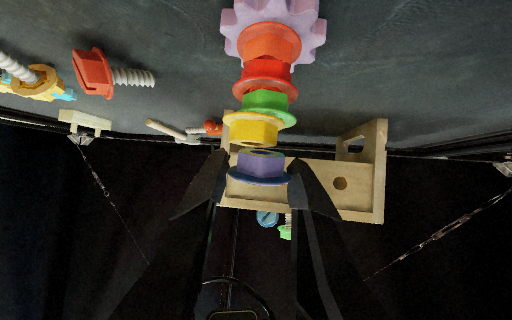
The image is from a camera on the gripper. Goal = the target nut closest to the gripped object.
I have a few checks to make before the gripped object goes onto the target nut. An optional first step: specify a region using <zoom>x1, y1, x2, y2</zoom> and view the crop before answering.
<zoom>210, 100, 340, 230</zoom>
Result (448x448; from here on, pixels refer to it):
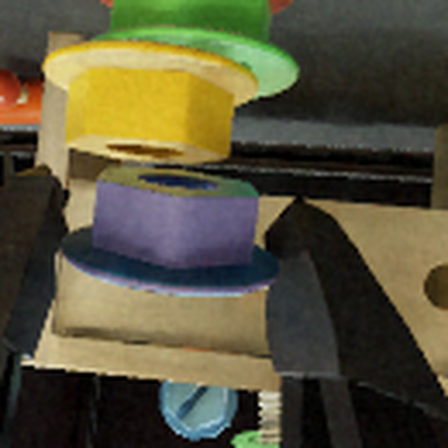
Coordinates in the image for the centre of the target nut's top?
(144, 151)
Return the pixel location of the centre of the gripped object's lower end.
(178, 180)
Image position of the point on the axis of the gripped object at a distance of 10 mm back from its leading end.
(171, 242)
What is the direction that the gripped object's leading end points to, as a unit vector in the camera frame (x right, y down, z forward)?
[0.11, -0.97, -0.20]
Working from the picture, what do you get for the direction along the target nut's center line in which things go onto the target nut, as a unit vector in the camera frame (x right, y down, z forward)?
[0.09, -0.99, 0.05]
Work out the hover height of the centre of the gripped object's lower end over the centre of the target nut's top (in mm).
4.4
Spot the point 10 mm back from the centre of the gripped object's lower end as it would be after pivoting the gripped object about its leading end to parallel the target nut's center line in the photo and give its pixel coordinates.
(172, 244)
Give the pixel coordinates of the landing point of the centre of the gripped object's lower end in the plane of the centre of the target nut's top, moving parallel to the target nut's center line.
(180, 152)
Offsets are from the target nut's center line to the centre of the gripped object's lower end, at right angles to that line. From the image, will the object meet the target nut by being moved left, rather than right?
Yes
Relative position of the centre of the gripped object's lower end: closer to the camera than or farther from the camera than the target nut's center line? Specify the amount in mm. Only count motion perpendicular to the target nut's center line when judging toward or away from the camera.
Hard to tell from this view: somewhere between 17.0 mm closer and 0.0 mm. A closer look or another angle would help.
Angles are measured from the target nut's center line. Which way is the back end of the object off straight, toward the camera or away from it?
Away from the camera, by 14°.
